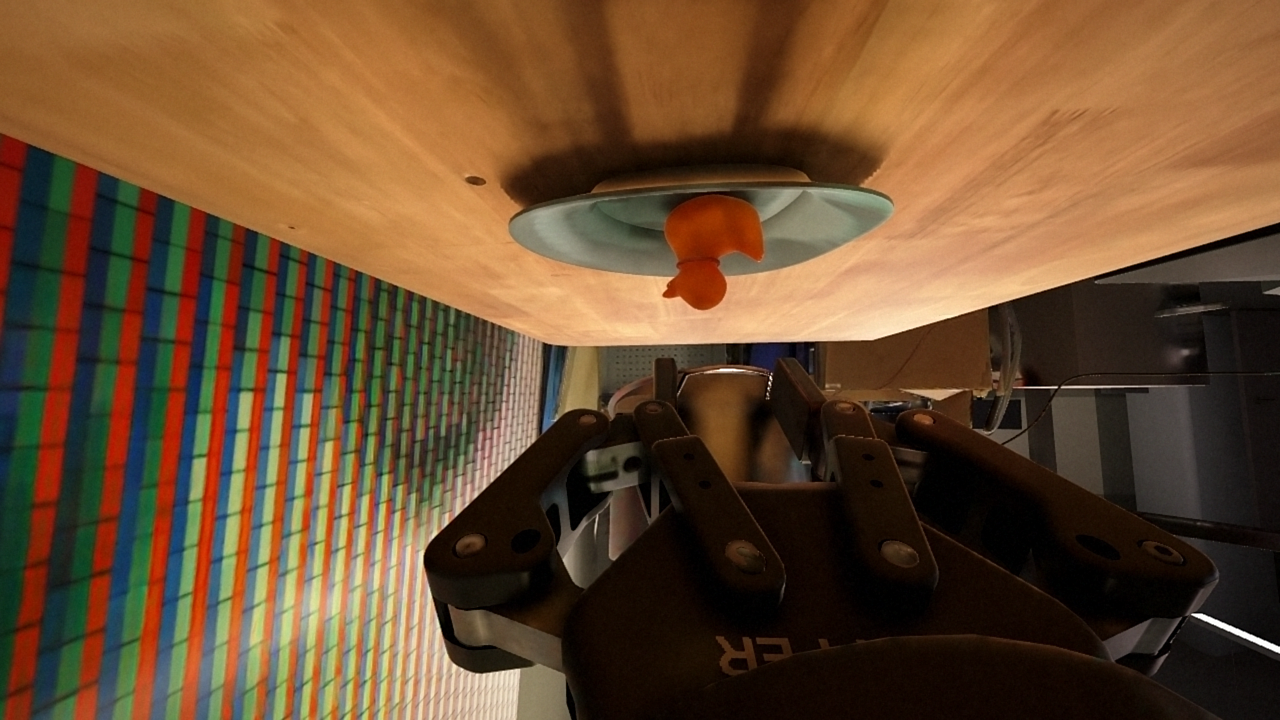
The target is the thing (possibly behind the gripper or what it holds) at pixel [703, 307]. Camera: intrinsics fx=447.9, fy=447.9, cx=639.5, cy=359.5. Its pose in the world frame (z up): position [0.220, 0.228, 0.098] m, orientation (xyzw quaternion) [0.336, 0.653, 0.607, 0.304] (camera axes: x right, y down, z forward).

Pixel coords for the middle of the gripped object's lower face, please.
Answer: [706, 408]

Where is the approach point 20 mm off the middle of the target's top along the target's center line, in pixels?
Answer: [704, 347]

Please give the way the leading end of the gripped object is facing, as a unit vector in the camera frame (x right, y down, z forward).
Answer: [0.00, -0.89, 0.45]

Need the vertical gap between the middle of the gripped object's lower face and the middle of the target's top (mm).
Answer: 49.6

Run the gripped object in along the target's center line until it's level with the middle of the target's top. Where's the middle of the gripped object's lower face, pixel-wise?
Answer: [703, 308]

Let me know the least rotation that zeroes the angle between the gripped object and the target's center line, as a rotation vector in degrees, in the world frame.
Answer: [-14, 18, 0]

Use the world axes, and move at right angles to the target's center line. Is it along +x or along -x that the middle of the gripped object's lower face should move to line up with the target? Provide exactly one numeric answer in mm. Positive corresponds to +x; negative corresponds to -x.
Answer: -1.0

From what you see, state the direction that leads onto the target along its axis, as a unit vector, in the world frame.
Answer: [0.00, 0.00, -1.00]

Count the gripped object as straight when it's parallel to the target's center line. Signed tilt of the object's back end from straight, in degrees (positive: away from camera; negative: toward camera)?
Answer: -22°

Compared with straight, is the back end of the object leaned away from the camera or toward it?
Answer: Toward the camera

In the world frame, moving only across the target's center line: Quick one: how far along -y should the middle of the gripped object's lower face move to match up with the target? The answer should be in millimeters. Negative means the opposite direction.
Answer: 1.2

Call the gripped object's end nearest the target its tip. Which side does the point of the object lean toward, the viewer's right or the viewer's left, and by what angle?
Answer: The viewer's left, 2°

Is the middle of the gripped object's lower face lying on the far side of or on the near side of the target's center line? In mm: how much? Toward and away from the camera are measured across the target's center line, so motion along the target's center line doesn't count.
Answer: Unclear from this view: somewhere between 0.0 mm and 11.0 mm to the far side. A closer look or another angle would help.
